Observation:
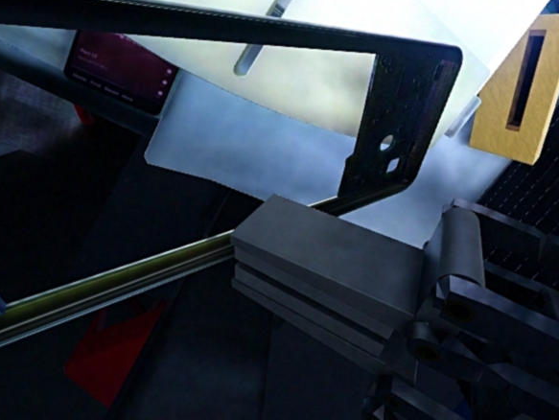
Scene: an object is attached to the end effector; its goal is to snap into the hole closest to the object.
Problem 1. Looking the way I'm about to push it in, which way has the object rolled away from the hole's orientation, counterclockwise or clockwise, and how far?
Clockwise, 13°.
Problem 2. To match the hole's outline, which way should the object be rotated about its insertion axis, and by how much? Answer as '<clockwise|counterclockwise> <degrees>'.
counterclockwise 13
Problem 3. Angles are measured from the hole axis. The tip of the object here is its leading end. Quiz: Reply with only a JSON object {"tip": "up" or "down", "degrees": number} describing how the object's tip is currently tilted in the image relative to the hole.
{"tip": "down", "degrees": 4}
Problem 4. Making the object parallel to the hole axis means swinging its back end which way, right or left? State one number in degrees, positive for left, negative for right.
-8
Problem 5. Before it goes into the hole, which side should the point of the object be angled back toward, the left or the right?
It should be angled back toward the left.
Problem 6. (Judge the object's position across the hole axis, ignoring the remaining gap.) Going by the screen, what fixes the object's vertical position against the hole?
Bring it higher
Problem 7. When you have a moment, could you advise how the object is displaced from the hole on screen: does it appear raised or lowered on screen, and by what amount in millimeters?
Lowered, 5.0 mm
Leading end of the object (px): (432, 125)
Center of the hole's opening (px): (524, 83)
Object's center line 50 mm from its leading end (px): (355, 139)
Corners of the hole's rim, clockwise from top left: (529, 35), (544, 35), (519, 126), (507, 124)
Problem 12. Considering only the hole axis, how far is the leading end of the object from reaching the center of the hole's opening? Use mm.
Unclear from nearly end-on: probably 168 to 199 mm. A side view would settle it.
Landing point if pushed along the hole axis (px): (522, 88)
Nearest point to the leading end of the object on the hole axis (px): (433, 116)
